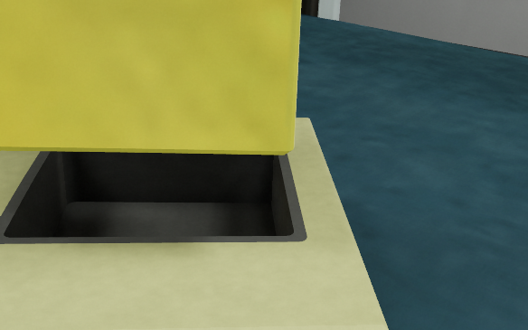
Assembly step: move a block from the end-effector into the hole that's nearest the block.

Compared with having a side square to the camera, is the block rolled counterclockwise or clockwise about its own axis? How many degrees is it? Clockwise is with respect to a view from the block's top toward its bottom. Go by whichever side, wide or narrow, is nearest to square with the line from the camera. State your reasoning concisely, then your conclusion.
Across its bottom, its midline runs from (14, 93) to (284, 99)
Square to the camera, that would run from (9, 100) to (282, 92)
So it's rolled about 8° clockwise
Final answer: 8° clockwise
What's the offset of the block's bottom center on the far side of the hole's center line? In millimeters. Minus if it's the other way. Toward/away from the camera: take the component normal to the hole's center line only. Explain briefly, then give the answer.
Bottom at (151, 96), hole at (161, 177)
Gap along the axis ≈ 28.8 mm
Pushed straight in, it lands at (155, 194)
Its miss has a component of 17.1 px to the near side
Scale that way ≈ 1.46 px/mm
Offset = 17.1 / 1.46 = 11.7 mm
Final answer: -11.7
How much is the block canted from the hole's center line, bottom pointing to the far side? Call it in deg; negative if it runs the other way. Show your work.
If it were straight, the block would be seen about 72° from end-on
It's seen about 68° from end-on
Its top leans 72 - 68 = 4° to the near side, so its bottom points to the far side
Final answer: 4
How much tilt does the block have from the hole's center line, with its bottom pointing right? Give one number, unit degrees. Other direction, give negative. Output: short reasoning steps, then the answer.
Bottom at (151, 96)
20 mm back along its center line: (147, 21)
If it were straight, that would be at (148, 19)
The difference has a component of 1.4 px left
At about 4.08 px/mm, that's 1.4 / 4.08 = 0.3 mm
Its top leans asin(0.3 / 20) = 1° that way, so its bottom points right
Final answer: 1
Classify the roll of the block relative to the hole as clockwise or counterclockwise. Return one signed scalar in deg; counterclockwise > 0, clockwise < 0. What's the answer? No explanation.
-2
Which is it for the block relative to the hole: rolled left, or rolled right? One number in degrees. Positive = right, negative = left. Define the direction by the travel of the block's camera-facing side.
-2
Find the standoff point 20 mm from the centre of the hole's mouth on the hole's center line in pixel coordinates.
(159, 113)
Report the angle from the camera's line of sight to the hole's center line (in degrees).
66
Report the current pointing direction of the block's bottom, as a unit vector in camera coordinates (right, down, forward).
[-0.05, 0.87, 0.48]
